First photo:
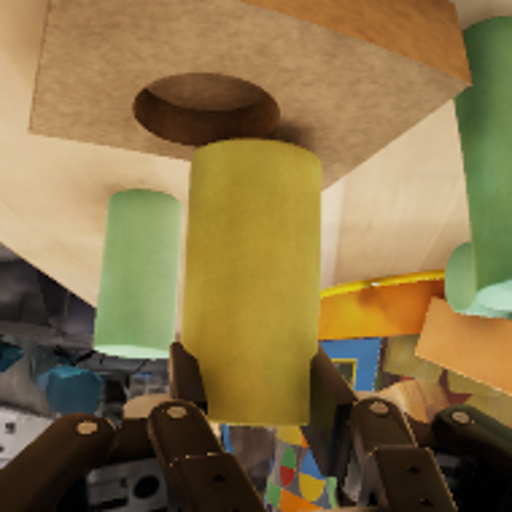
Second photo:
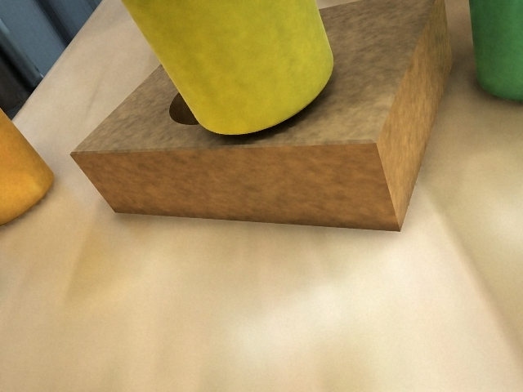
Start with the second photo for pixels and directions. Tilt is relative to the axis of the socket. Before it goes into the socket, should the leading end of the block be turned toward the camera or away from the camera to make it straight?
toward

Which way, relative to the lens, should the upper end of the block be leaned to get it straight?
Away from the lens

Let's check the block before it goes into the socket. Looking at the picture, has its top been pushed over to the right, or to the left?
Left

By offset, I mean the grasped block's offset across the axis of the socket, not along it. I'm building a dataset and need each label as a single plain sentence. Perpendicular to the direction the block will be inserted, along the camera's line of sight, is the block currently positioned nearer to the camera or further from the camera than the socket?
It is positioned nearer to the camera.

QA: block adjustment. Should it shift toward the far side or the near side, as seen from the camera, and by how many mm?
Far side, 20.5 mm

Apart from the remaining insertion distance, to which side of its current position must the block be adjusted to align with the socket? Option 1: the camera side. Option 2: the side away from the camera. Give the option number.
2

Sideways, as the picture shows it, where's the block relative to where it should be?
Too far right

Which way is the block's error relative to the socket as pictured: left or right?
Right
